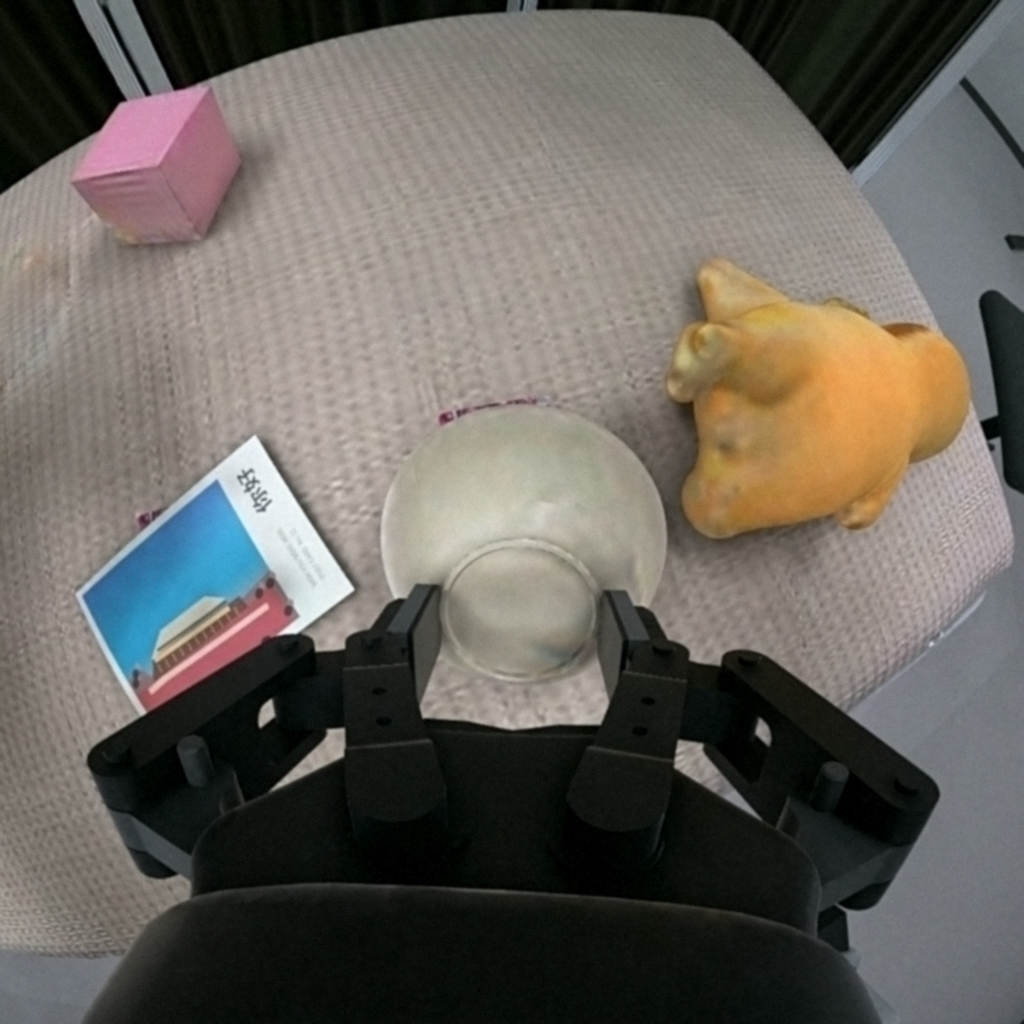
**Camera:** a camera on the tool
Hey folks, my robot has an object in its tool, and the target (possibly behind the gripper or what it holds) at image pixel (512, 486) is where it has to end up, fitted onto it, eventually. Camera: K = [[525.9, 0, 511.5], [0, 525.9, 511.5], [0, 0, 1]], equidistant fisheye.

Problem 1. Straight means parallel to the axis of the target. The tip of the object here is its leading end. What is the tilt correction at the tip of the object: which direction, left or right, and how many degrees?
Left, 8°
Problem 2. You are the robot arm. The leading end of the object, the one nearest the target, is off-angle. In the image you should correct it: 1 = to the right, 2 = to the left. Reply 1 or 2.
2
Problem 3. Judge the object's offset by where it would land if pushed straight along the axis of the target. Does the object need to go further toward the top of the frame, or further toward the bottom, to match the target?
Further toward the top
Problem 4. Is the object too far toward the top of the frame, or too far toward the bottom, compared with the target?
Too far toward the bottom
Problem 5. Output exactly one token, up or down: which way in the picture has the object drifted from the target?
down
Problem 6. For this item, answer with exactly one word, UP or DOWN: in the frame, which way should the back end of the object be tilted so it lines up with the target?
UP
